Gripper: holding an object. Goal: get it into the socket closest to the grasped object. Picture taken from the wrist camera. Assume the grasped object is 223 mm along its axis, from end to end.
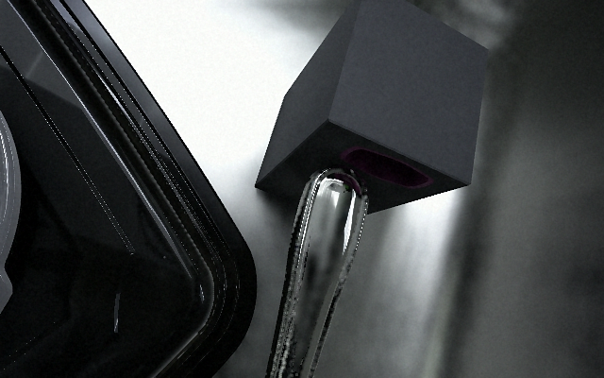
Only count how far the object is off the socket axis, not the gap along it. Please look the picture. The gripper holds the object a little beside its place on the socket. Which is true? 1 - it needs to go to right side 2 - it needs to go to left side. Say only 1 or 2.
1

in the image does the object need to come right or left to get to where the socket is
right

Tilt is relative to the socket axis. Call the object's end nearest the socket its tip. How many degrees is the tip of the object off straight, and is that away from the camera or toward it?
4°, toward the camera

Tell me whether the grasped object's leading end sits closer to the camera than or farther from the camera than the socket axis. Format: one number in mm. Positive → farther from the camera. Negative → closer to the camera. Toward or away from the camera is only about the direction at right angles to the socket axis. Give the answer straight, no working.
4.8

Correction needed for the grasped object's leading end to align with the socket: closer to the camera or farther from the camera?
Closer

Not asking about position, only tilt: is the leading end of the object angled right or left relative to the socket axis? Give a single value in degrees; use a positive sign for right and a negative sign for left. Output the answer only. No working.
1
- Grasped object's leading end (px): (344, 167)
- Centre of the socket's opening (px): (386, 169)
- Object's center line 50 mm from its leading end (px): (300, 335)
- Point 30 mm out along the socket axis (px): (364, 271)
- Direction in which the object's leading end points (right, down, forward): [0.27, -0.93, 0.25]

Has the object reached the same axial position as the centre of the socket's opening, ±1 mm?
Yes
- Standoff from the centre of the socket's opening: 0.3 mm
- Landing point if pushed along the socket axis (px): (344, 166)
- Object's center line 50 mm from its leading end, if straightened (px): (301, 337)
